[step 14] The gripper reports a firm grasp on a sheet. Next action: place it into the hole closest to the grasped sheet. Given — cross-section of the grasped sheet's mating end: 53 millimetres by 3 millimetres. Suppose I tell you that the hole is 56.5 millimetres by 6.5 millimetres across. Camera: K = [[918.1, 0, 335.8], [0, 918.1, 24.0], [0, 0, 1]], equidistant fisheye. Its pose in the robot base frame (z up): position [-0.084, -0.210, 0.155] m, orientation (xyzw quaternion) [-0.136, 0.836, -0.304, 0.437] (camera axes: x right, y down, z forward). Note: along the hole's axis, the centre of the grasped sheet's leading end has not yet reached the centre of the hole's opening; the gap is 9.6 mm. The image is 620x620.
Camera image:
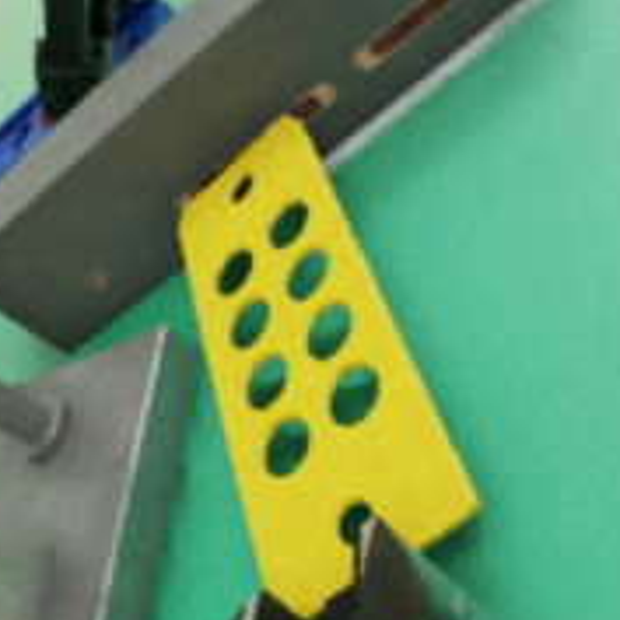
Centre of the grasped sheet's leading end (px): (234, 164)
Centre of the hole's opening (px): (254, 151)
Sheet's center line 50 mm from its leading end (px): (267, 267)
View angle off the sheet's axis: 36°
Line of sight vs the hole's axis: 36°
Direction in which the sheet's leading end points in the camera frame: [-0.27, -0.43, 0.86]
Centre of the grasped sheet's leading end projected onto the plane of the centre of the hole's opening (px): (233, 146)
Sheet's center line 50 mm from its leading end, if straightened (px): (244, 273)

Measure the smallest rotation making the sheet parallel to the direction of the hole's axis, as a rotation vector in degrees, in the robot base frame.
[3, 3, -6]

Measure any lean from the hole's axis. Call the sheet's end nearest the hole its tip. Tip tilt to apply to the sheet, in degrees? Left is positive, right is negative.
-7°

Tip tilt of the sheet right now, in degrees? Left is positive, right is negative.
+7°

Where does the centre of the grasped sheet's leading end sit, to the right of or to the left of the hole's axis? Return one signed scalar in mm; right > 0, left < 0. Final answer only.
-6.5

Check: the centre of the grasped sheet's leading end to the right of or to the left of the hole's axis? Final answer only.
Left

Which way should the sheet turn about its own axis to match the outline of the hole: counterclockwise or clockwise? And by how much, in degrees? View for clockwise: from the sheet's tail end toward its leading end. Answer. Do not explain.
0°

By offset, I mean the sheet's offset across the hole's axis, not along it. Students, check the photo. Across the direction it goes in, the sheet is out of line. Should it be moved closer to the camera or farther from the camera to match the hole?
Farther

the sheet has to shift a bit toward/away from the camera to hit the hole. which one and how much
away, 2.6 mm

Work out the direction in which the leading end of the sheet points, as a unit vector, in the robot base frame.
[0.84, -0.54, 0.07]
